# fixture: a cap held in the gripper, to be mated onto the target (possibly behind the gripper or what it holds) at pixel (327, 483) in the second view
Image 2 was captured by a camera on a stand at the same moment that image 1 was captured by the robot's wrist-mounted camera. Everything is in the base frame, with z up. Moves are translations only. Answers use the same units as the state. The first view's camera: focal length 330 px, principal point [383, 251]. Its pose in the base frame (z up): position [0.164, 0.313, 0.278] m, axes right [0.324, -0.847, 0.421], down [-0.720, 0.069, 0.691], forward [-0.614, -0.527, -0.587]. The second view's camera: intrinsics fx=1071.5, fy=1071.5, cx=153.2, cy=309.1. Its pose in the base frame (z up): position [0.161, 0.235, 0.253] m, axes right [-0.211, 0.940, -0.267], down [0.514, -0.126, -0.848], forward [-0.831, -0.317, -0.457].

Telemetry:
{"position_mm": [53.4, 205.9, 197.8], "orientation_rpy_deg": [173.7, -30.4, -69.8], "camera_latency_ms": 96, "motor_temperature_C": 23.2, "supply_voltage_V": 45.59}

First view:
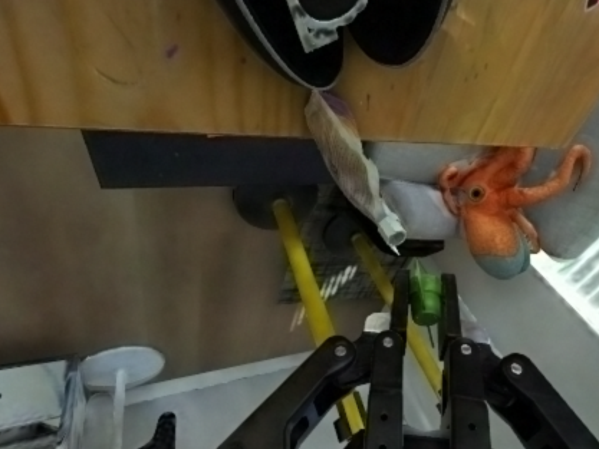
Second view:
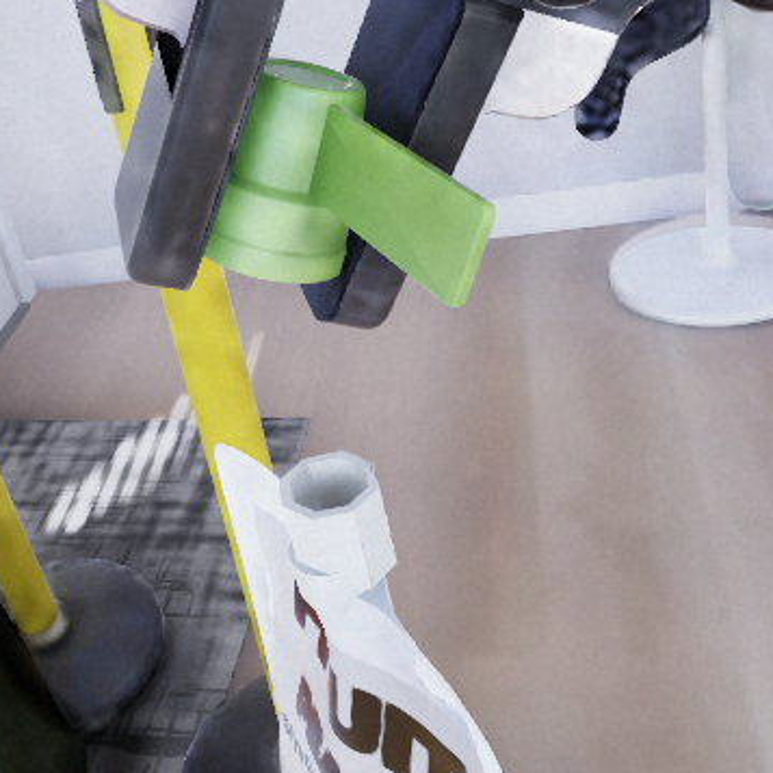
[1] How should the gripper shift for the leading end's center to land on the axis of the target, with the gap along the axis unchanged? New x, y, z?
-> [57.3, 207.6, 197.8]

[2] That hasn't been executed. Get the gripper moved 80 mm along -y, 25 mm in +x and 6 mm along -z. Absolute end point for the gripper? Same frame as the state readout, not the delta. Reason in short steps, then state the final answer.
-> Now at [53.4, 205.9, 197.8]
Move by [25.0, -80.0, -6.0]
x: 53.4 + 25.0 = 78.4
y: 205.9 - 80.0 = 125.9
z: 197.8 - 6.0 = 191.8
So: [78.4, 125.9, 191.8]
